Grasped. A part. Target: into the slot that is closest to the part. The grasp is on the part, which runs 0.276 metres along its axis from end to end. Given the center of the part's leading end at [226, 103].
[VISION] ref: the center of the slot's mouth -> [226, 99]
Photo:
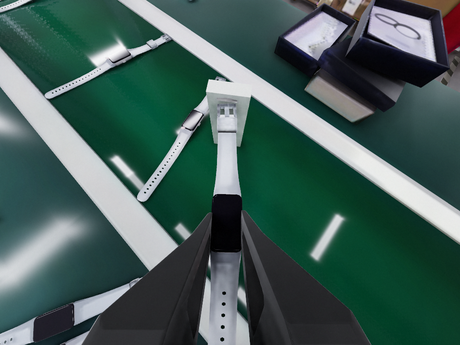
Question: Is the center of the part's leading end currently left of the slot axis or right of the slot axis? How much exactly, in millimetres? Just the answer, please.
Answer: 0.5 mm right

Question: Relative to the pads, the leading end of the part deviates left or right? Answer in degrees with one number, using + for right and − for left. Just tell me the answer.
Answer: -1
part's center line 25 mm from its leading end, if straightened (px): [223, 123]
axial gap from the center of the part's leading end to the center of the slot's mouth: 1.9 mm
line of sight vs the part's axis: 45°

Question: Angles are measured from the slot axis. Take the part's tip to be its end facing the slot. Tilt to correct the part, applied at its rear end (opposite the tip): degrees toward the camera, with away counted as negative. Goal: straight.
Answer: -2°

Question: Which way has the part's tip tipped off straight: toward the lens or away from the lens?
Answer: Away from the lens, by 2°.
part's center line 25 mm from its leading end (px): [226, 123]

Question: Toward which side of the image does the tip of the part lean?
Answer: Left
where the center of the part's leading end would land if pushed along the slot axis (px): [227, 102]
